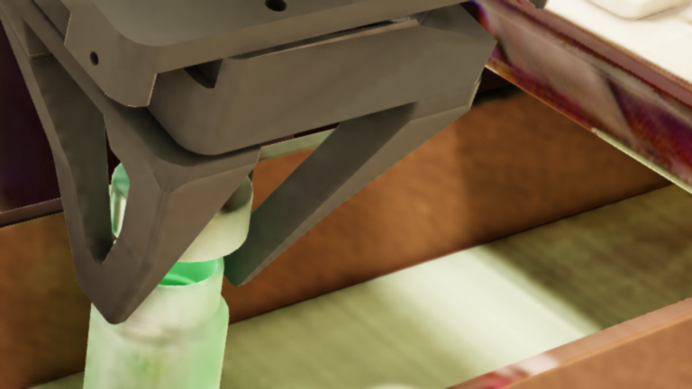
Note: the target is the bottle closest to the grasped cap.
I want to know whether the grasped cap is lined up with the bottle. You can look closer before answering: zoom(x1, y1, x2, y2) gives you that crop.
zoom(30, 140, 260, 370)
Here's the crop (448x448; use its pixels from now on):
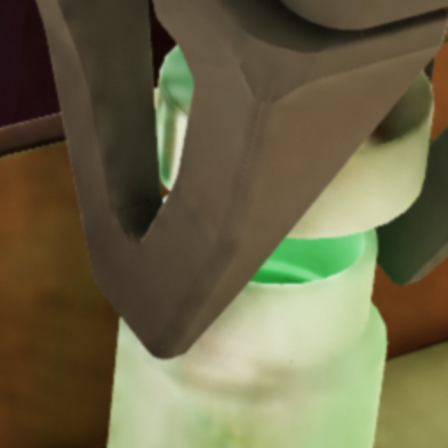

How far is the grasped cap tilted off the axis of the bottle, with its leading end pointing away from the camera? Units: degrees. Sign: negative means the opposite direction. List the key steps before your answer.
If it were straight, the grasped cap would be seen about 59° from end-on
It's seen about 59° from end-on
Its tail end leans 59 - 59 = 0°
Answer: 0

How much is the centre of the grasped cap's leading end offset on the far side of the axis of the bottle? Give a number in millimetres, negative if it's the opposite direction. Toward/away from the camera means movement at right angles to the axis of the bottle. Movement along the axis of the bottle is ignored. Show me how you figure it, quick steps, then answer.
Leading end at x=288, y=168, bottle at x=266, y=227
Gap along the axis ≈ 9.3 mm
Pushed straight on, it lands at x=279, y=240
Its miss has a component of 11.5 px nearer to the camera
Scale that way ≈ 4.81 px/mm
Offset = 11.5 / 4.81 = 2.4 mm
Answer: -2.4

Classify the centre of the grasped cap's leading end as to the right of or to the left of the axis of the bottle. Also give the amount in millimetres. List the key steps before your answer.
Leading end at x=288, y=168, bottle at x=266, y=227
Gap along the axis ≈ 9.3 mm
Pushed straight on, it lands at x=279, y=240
Its miss has a component of 15.1 px to the right
Scale that way ≈ 9.13 px/mm
Offset = 15.1 / 9.13 = 1.7 mm
Answer: 1.7 mm right

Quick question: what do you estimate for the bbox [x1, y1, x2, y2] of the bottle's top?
[153, 168, 378, 289]

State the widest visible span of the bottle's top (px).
227

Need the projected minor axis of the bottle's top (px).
119

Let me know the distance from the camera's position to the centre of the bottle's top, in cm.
42.7 cm

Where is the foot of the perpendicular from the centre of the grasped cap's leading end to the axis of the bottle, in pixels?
x=274, y=155
